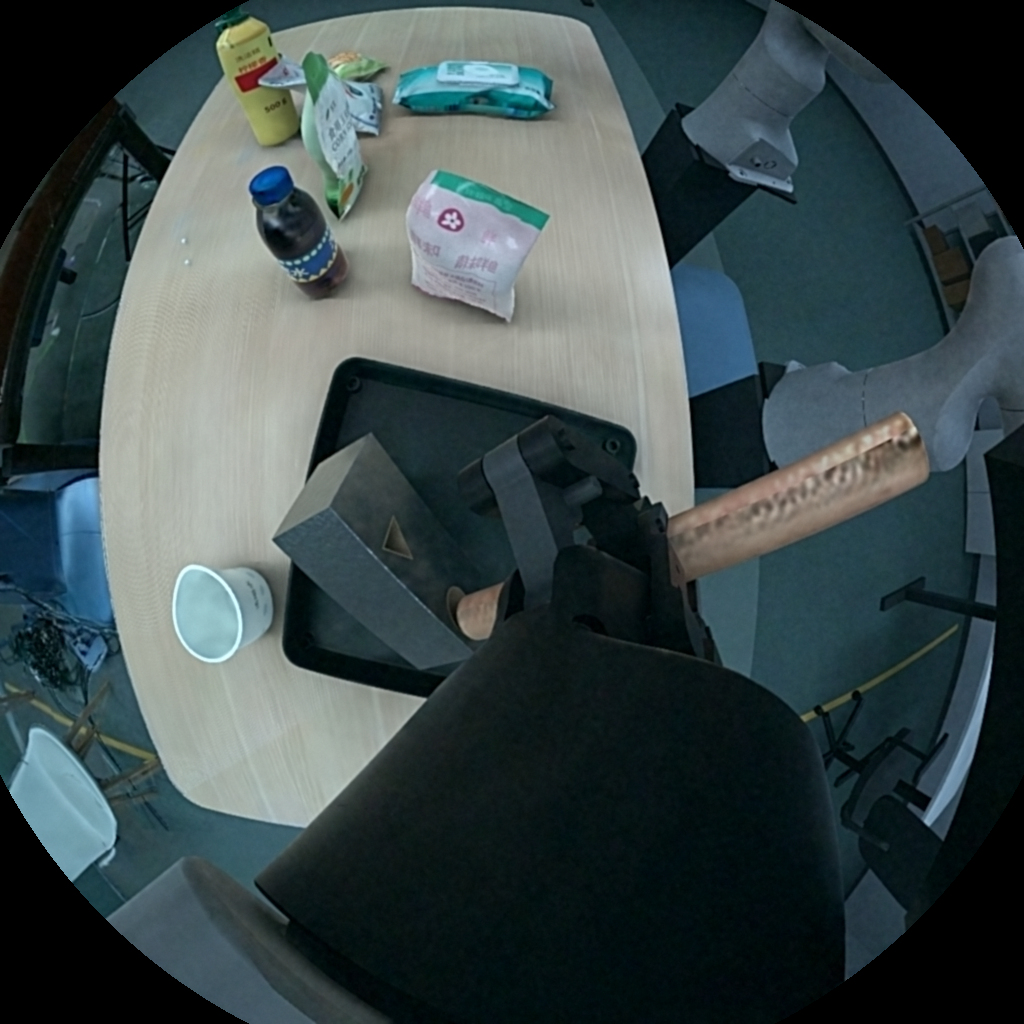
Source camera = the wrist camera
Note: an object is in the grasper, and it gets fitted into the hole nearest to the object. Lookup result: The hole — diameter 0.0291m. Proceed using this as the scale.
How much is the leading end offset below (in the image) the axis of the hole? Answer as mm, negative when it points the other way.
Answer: 7.0
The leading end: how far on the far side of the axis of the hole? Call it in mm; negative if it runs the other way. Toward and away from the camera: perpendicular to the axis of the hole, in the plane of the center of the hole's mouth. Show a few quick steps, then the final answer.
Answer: Leading end at (474, 617), hole at (460, 610)
Gap along the axis ≈ 15.1 mm
Pushed straight in, it lands at (453, 623)
Its miss has a component of 11.0 px closer to the camera
Scale that way ≈ 0.72 px/mm
Offset = 11.0 / 0.72 = 15.3 mm
Answer: -15.3
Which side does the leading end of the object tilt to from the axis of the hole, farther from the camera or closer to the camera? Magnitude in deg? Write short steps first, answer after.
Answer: If it were straight, the object would be seen about 65° from end-on
It's seen about 43° from end-on
Its tail end leans 65 - 43 = 22° closer to the camera, so its leading end points farther from the camera
Answer: farther, 22 deg
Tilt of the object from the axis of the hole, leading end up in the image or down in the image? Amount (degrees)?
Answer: 0 deg
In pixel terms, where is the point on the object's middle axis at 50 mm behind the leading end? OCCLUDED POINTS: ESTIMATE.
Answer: (536, 598)
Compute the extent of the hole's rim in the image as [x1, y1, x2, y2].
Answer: [448, 589, 471, 631]
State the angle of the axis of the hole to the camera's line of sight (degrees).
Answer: 63 deg
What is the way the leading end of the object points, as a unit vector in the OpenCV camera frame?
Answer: [-0.71, 0.37, 0.59]
